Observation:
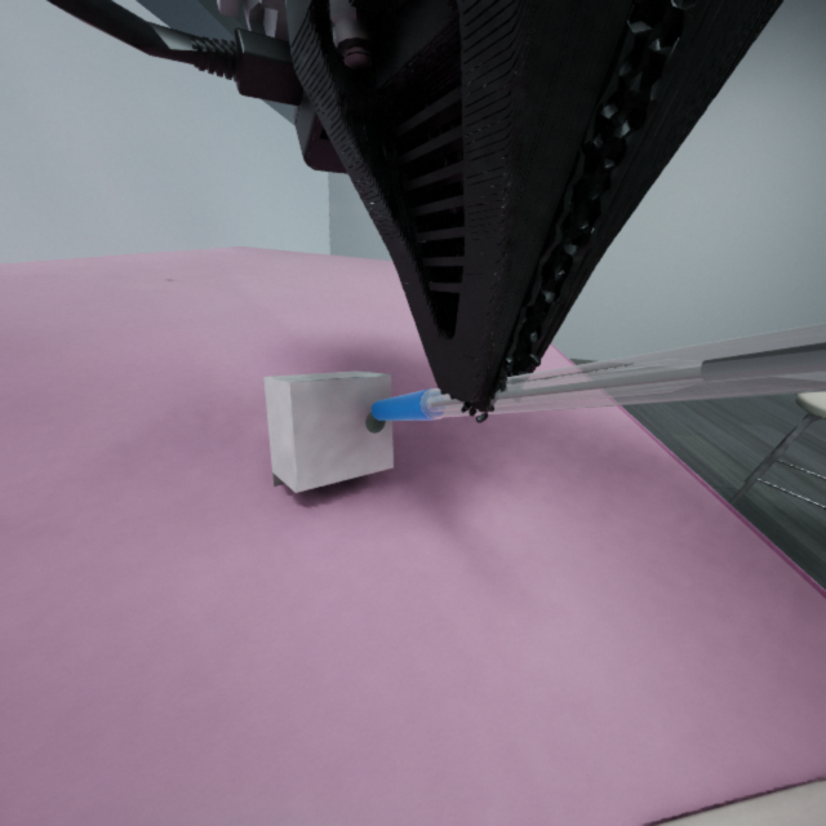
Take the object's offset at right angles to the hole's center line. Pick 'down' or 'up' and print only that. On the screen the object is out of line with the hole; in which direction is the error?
up

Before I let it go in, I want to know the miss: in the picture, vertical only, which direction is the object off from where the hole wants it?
Up

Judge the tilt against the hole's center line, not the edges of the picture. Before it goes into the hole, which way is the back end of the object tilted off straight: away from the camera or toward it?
The back end is tilted 12° toward the camera.

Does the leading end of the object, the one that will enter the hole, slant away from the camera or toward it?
away

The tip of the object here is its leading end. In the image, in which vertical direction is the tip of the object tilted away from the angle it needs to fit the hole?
Down

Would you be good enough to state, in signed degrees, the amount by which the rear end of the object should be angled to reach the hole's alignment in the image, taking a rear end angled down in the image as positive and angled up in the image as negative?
+7°

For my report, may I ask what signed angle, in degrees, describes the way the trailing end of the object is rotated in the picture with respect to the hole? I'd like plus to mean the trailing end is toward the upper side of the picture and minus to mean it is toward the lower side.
+7°
